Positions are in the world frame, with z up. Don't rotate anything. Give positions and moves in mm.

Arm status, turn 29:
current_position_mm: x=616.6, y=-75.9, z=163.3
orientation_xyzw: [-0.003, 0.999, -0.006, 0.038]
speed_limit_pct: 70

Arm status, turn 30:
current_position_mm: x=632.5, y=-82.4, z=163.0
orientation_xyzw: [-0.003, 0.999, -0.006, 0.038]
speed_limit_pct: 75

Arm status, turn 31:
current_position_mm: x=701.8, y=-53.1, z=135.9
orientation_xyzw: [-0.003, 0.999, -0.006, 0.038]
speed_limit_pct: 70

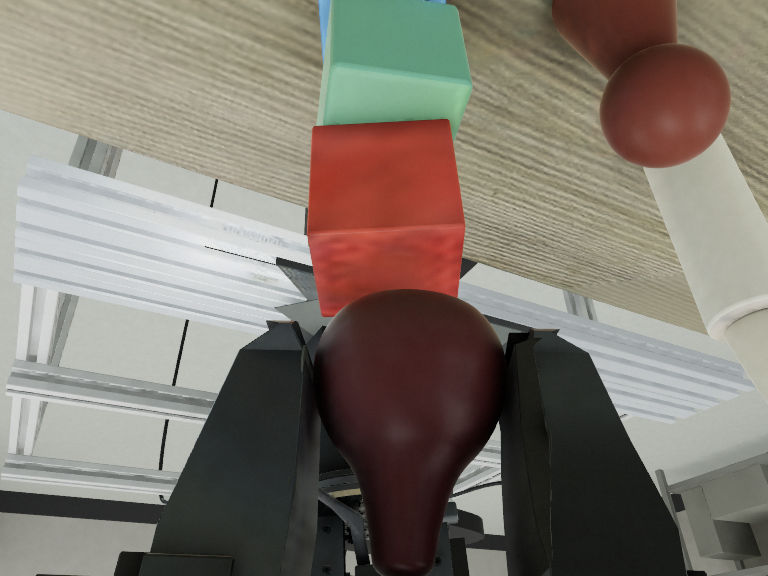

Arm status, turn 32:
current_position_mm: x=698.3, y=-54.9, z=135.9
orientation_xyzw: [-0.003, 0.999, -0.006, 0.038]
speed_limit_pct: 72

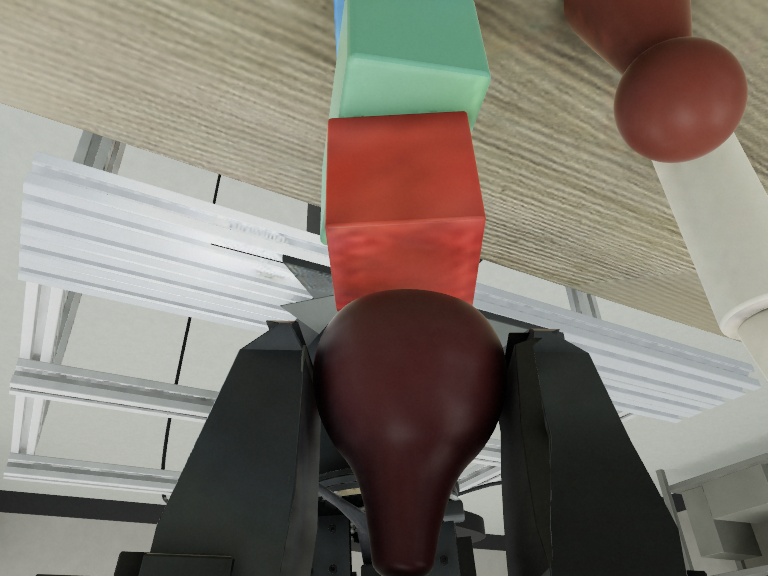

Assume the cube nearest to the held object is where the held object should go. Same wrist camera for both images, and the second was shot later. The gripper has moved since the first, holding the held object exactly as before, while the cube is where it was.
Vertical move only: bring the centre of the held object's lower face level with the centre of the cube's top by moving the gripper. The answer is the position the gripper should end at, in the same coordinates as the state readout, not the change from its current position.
x=698.3, y=-54.9, z=121.4

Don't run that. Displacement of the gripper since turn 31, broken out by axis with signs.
x=-3.5, y=-1.8, z=0.0
